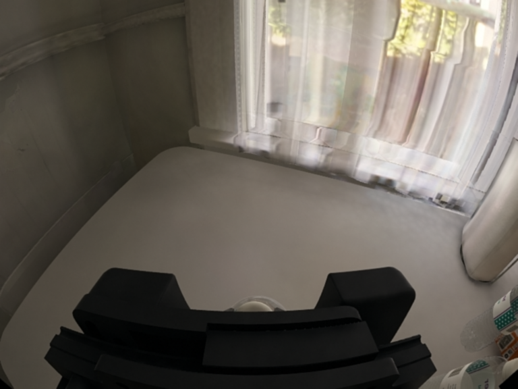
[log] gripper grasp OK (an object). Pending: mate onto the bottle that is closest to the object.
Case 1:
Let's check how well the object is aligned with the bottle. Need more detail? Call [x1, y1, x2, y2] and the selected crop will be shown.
[210, 289, 310, 389]
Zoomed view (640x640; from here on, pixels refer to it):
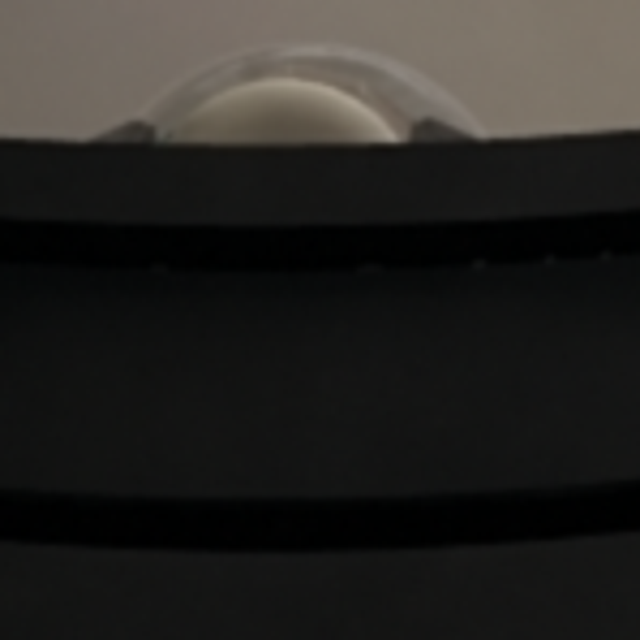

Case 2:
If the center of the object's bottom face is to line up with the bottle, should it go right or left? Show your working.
Bottom at (283, 207), bottle at (304, 151)
Gap along the axis ≈ 8.4 mm
Pushed straight on, it lands at (283, 229)
Its miss has a component of 21.5 px left
Scale that way ≈ 8.83 px/mm
Offset = 21.5 / 8.83 = 2.4 mm
Final answer: Right

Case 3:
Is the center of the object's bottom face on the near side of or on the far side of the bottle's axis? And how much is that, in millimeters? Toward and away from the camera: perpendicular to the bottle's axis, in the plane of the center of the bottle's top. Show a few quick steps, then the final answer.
Bottom at (283, 207), bottle at (304, 151)
Gap along the axis ≈ 8.4 mm
Pushed straight on, it lands at (283, 229)
Its miss has a component of 77.6 px to the near side
Scale that way ≈ 8.04 px/mm
Offset = 77.6 / 8.04 = 9.7 mm
Final answer: Near side, 9.7 mm

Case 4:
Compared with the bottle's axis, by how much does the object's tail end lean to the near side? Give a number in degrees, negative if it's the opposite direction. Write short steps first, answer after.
Bottom at (283, 207)
10 mm back along its center line: (283, 215)
If it were straight, that would be at (281, 177)
The difference has a component of 35.3 px to the near side
At about 9.03 px/mm, that's 35.3 / 9.03 = 3.9 mm
Its tail end leans asin(3.9 / 10) = 23° that way, so its bottom points to the far side
Final answer: 23

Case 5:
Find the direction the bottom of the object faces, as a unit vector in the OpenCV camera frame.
[-0.02, 0.44, 0.90]

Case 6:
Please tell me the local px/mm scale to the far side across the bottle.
7.9

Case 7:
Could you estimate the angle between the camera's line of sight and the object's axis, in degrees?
5°

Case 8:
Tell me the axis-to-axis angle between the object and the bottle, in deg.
23°
